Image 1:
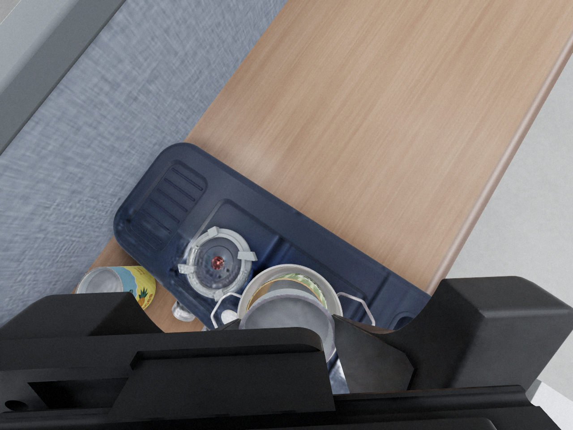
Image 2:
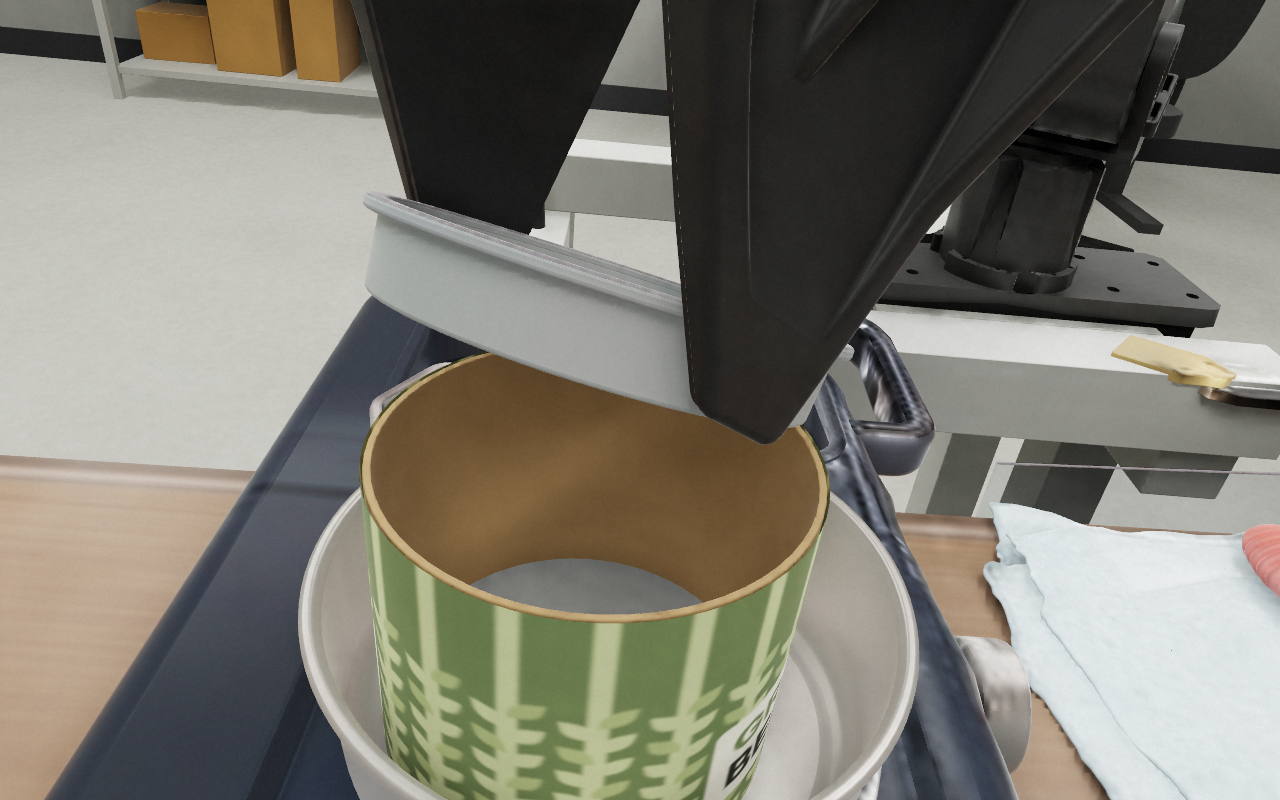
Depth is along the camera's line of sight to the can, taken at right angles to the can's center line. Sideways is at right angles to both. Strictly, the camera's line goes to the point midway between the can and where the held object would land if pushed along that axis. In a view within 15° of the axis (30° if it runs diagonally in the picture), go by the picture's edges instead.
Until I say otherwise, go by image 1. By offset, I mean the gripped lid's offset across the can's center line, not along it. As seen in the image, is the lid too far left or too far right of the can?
Too far right
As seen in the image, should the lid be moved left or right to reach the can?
Left
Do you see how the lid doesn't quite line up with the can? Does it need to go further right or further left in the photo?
It needs to go further left.
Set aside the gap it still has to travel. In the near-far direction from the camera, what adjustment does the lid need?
Move it farther from the camera.
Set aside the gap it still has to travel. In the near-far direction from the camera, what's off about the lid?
It's too near the camera.
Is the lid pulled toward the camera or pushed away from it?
pulled
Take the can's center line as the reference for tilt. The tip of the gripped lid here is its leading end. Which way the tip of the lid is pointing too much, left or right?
It points too much to the left.
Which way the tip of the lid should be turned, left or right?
It should be turned to the right.
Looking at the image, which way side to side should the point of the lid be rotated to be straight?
Right
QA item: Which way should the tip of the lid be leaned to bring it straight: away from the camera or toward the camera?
The tip should be leaned 15° away from the camera.
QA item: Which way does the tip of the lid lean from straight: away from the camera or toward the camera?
The tip leans 15° toward the camera.
